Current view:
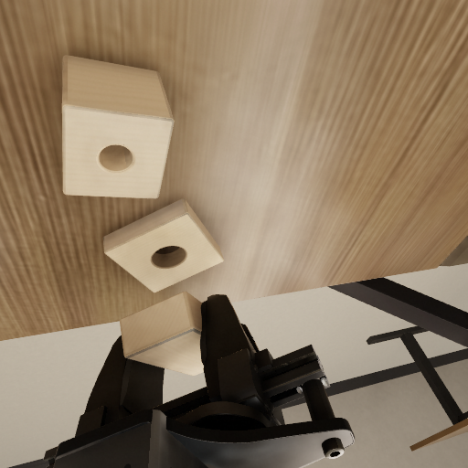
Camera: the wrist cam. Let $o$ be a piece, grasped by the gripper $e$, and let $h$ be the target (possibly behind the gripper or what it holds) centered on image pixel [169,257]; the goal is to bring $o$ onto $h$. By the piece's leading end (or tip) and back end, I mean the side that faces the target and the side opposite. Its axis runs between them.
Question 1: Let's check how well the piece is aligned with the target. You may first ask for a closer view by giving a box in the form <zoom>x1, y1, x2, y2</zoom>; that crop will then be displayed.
<zoom>50, 160, 270, 380</zoom>
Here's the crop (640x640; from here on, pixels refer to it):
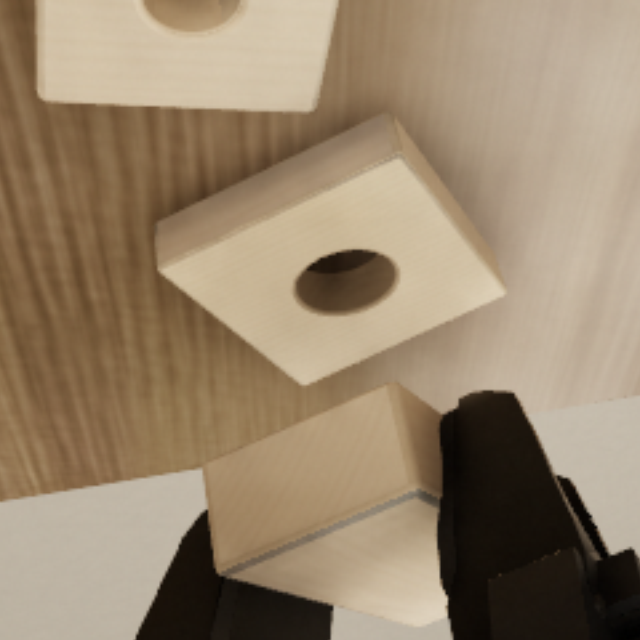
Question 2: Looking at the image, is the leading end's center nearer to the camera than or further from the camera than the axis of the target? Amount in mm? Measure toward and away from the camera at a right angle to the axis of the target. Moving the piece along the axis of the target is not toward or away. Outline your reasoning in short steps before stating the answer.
Leading end at [393, 472], target at [347, 283]
Gap along the axis ≈ 34.0 mm
Pushed straight on, it lands at [355, 299]
Its miss has a component of 17.7 px further from the camera
Scale that way ≈ 3.49 px/mm
Offset = 17.7 / 3.49 = 5.1 mm
Answer: Further, 5.1 mm
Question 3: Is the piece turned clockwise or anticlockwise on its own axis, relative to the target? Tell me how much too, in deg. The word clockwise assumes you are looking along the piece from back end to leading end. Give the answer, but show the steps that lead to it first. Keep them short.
Across its leading end, its midline runs from [310, 509] to [478, 434]
Matched to the target, that would run from [309, 508] to [479, 435]
So it's rolled about 1° anticlockwise
Answer: Anticlockwise, 1 degree
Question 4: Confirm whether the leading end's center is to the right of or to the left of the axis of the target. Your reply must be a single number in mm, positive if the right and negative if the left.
0.8
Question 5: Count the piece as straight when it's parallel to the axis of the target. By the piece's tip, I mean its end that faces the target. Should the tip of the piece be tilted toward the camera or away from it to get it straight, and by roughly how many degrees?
Away from the camera, 5°
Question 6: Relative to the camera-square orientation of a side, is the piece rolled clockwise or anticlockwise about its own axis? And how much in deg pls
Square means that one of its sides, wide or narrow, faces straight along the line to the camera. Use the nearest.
Anticlockwise, 21 degrees
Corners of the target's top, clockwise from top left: [151, 270], [402, 150], [510, 294], [302, 390]
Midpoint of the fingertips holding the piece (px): [381, 484]
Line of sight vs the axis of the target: 53 degrees
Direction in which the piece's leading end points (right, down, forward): [-0.30, -0.79, 0.54]
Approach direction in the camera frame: [-0.28, -0.74, 0.62]
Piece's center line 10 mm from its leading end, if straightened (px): [407, 531]
